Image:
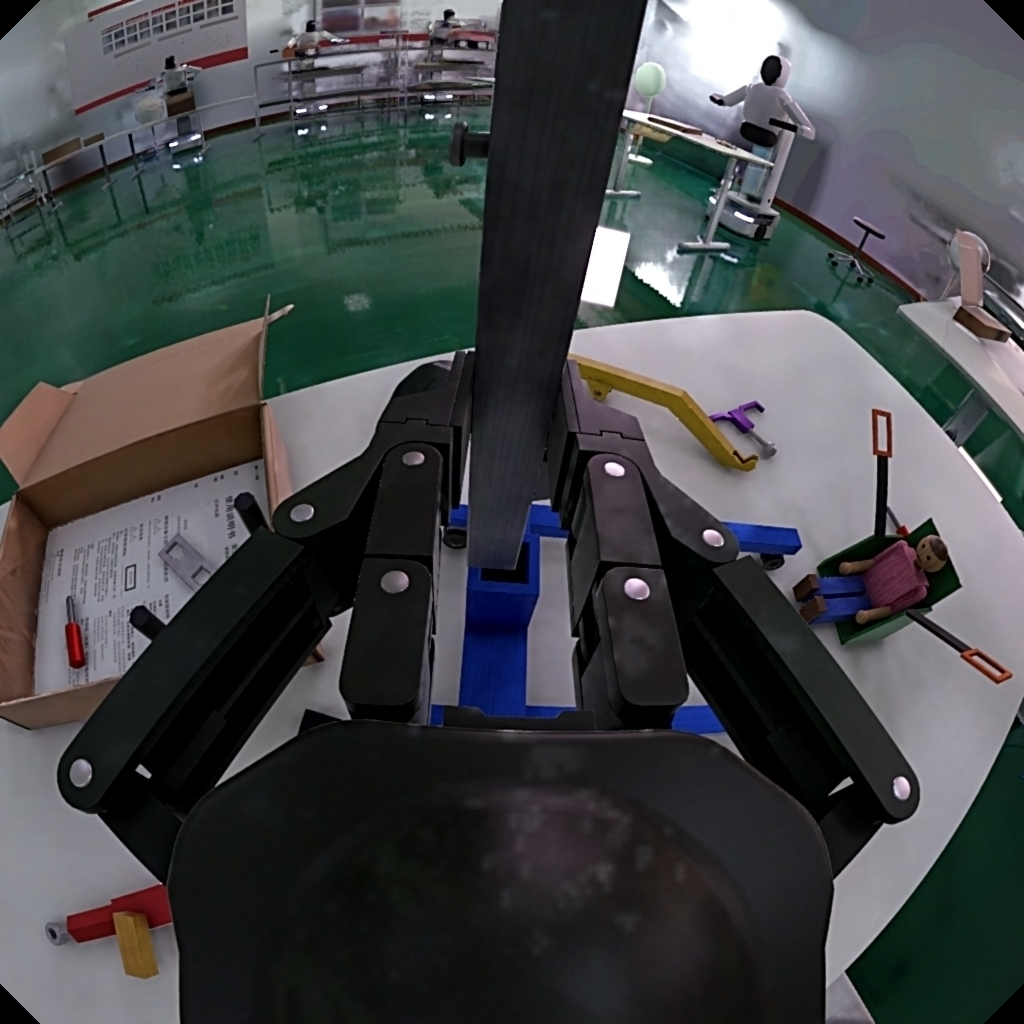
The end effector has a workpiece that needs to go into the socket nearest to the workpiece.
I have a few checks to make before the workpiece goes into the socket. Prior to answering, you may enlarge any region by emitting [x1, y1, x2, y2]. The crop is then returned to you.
[390, 420, 610, 640]
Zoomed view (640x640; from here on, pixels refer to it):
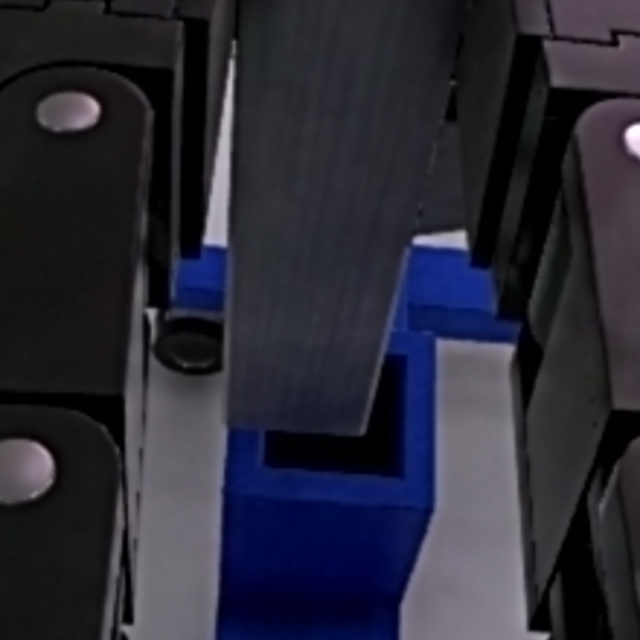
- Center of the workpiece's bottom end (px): [296, 370]
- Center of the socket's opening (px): [333, 410]
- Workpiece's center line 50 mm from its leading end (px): [323, 166]
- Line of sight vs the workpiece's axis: 27°
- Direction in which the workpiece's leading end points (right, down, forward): [-0.10, 0.52, 0.85]
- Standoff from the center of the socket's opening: 17.9 mm
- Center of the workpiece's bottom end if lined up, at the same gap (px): [344, 348]
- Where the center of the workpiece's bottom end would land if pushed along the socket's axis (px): [288, 431]

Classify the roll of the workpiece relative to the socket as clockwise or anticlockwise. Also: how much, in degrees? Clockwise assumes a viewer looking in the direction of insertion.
Anticlockwise, 1°

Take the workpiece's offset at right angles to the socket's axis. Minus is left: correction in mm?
6.4 mm

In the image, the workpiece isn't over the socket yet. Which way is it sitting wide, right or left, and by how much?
Left, 6.4 mm

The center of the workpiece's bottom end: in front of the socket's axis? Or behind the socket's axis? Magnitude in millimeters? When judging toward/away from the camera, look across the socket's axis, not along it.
In front, 4.9 mm

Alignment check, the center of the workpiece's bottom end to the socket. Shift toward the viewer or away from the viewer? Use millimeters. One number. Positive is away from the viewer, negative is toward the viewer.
4.9

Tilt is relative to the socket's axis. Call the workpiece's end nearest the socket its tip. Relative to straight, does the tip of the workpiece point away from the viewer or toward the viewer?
away

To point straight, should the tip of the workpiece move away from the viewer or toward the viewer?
toward
